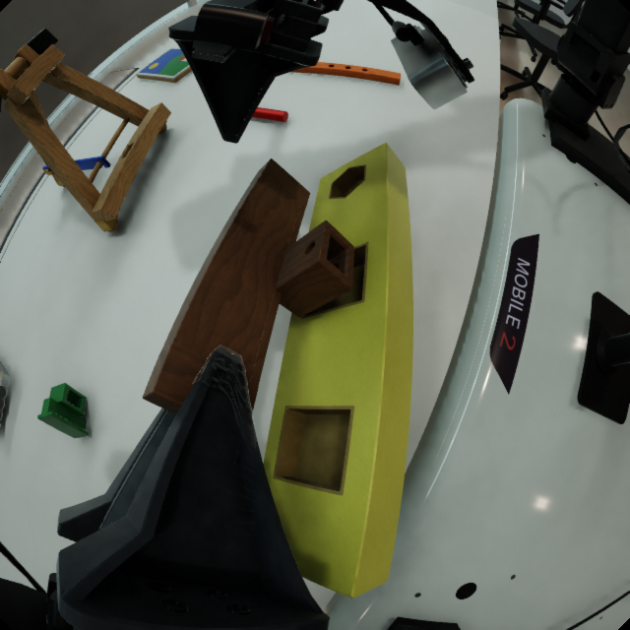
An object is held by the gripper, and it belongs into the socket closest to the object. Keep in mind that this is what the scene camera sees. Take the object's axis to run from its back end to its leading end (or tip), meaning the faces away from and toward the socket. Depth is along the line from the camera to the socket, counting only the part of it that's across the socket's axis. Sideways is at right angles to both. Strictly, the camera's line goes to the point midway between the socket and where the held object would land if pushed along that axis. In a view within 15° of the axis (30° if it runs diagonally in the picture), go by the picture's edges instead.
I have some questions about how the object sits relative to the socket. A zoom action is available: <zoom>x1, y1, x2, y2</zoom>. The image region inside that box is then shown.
<zoom>200, 130, 430, 360</zoom>
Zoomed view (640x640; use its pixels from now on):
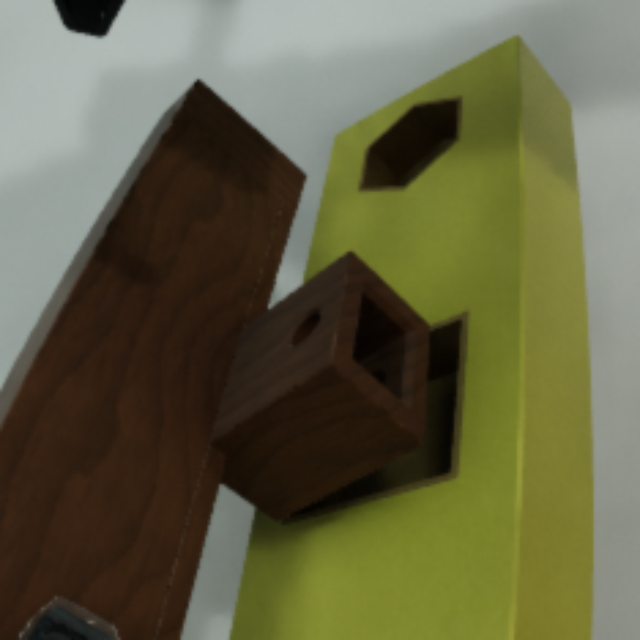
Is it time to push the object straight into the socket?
Not yet. Tilt the object's back end 2° down in the image and 8° closer to the camera, pivoting on its leading end. Turn it 9° clockwise, as seen from its back end. Shift the object 2.6 mm up in the image and 3.9 mm farther from the camera. Then push it straight in.
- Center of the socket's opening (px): [373, 419]
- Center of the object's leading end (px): [354, 423]
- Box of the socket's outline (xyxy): [288, 318, 461, 517]
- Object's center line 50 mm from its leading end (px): [119, 233]
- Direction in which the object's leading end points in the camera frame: [0.70, 0.51, 0.51]
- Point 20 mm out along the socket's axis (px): [296, 359]
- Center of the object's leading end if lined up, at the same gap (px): [352, 402]
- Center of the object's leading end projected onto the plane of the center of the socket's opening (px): [375, 439]
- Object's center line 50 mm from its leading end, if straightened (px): [119, 250]
